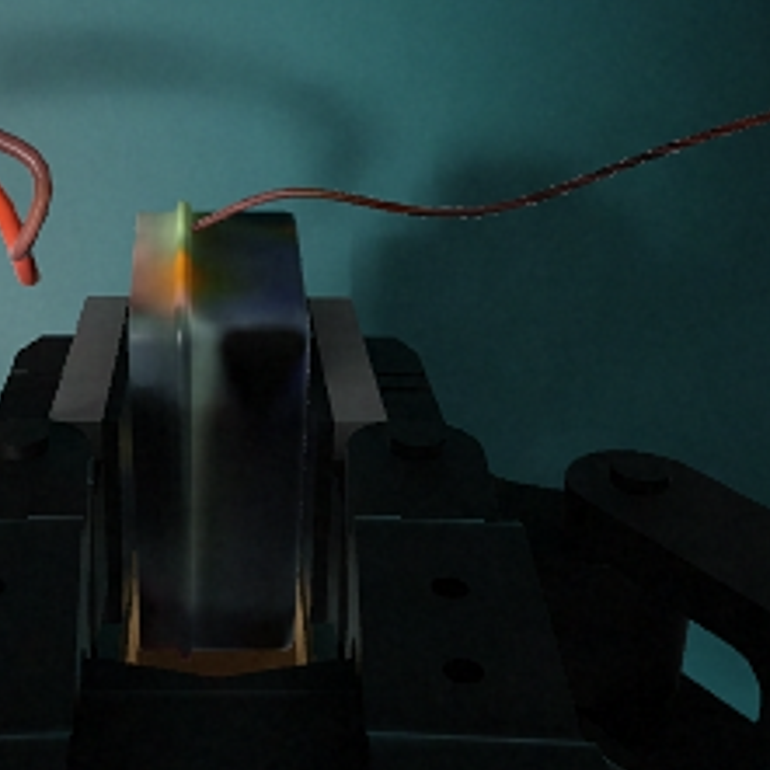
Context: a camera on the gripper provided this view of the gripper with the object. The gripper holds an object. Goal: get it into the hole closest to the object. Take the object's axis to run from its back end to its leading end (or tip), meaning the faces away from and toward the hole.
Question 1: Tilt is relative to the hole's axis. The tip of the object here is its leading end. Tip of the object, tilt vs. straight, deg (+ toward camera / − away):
-8°
